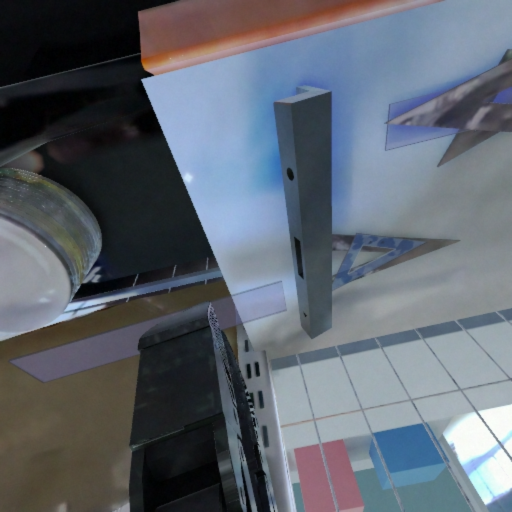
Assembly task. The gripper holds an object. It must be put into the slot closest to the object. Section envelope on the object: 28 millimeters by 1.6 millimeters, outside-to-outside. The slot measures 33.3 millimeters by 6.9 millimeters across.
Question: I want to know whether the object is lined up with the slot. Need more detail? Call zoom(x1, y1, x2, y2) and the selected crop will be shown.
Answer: zoom(210, 200, 370, 360)
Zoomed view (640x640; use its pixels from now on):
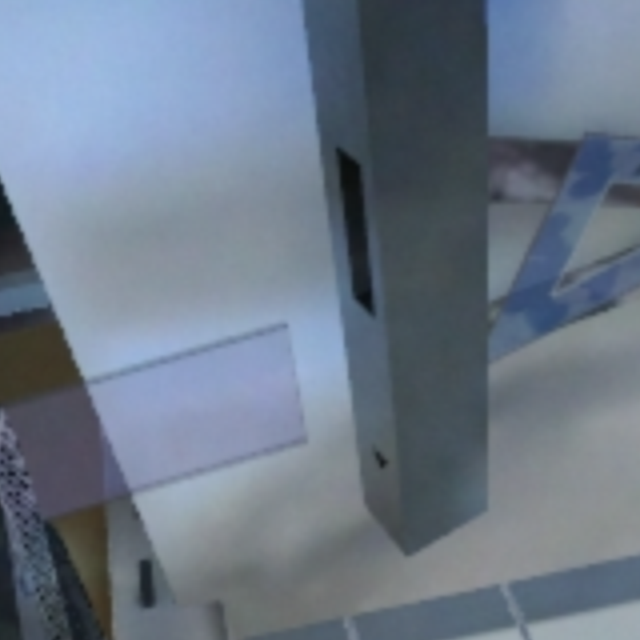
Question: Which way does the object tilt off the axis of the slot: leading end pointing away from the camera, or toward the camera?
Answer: Toward
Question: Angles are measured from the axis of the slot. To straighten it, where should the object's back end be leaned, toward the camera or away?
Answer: It should be leaned toward the camera.
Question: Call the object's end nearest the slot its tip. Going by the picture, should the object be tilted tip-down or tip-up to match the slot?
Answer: tip-up
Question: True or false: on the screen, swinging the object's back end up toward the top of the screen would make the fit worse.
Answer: True
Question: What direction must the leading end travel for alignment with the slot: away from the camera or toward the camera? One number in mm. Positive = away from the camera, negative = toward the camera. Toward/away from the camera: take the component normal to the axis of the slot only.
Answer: 2.3
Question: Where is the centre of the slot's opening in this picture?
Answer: x=356, y=236
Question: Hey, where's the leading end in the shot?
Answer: x=297, y=385
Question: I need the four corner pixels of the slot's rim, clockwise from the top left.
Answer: x=335, y=145, x=360, y=164, x=375, y=319, x=353, y=298
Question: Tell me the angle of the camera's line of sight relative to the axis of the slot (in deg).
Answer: 67
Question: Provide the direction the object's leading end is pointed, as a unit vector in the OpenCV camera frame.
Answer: [0.96, -0.27, 0.05]
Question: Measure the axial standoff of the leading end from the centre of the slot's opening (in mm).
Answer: 21.4
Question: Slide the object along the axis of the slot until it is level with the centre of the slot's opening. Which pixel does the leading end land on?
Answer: x=410, y=327
